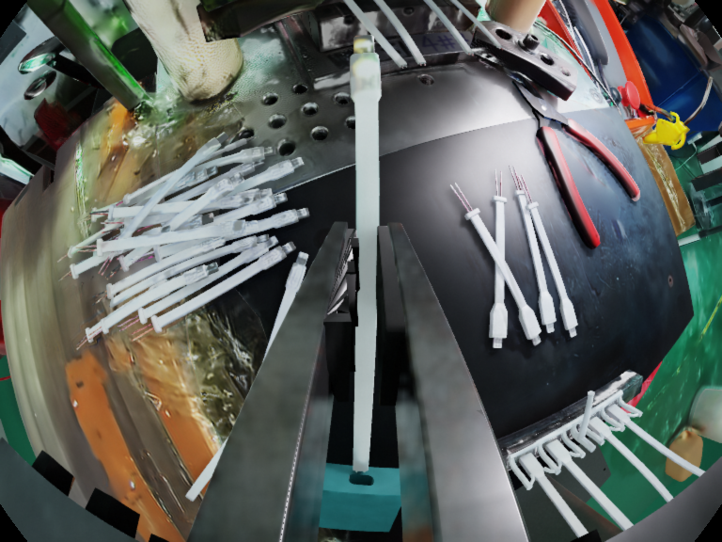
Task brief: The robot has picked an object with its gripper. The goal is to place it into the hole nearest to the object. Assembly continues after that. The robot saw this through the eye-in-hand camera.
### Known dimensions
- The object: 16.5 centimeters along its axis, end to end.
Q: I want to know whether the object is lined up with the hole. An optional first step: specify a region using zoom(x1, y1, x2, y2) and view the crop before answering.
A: zoom(310, 400, 410, 500)
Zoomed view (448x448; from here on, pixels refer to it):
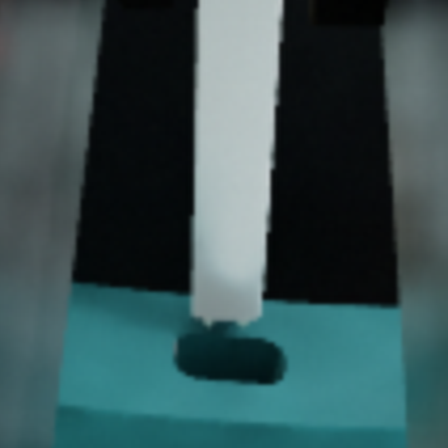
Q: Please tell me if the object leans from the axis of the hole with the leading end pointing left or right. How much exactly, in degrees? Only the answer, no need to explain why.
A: Right, 6.8 degrees
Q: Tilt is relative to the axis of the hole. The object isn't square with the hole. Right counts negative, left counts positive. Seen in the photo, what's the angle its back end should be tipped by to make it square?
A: -6.8°
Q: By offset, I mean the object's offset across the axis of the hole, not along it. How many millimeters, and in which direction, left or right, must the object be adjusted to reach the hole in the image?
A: 1 mm, right
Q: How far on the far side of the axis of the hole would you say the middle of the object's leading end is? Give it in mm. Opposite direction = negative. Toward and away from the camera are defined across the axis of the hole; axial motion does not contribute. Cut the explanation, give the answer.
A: 4
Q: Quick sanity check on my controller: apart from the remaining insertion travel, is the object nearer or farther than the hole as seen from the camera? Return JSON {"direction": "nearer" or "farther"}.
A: {"direction": "farther"}
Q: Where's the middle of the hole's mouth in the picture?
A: x=229, y=358
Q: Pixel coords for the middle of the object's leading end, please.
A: x=225, y=324
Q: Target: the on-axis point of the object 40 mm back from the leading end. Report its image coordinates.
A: x=226, y=28
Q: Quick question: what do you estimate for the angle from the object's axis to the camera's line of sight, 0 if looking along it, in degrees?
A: 37.9 degrees
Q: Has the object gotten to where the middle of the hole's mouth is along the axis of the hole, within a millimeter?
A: Yes
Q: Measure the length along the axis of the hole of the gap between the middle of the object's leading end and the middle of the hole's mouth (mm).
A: 1 mm
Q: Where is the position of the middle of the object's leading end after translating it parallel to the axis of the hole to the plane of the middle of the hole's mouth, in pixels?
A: x=224, y=328
